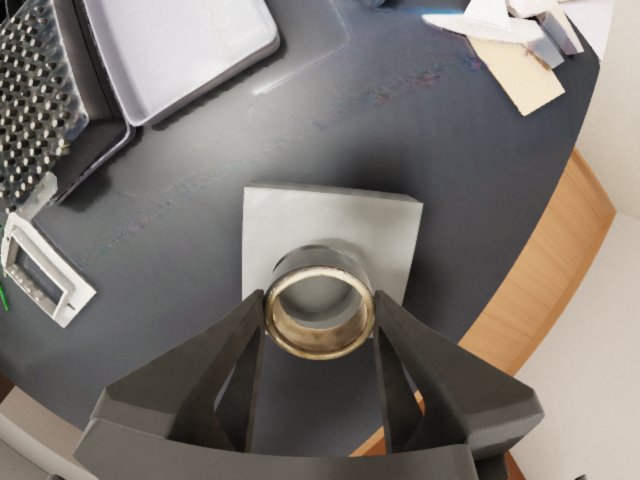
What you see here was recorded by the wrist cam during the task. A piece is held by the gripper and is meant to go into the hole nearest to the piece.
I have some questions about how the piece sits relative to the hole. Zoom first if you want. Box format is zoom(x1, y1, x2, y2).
zoom(200, 170, 450, 420)
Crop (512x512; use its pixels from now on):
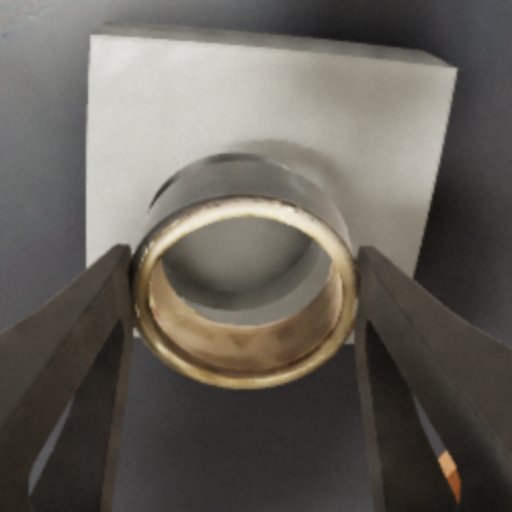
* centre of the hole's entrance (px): (235, 236)
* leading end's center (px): (245, 258)
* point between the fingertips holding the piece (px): (244, 270)
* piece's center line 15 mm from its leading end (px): (245, 297)
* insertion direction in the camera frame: [-0.08, -0.32, 0.94]
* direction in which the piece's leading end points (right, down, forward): [0.00, -0.33, 0.94]
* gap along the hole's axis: 29 mm
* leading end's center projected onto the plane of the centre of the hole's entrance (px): (236, 203)

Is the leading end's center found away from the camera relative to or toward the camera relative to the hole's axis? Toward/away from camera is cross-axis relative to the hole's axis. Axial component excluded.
toward

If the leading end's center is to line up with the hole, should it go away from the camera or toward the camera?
away

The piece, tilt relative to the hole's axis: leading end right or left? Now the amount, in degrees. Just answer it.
right, 5°
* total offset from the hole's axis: 10 mm
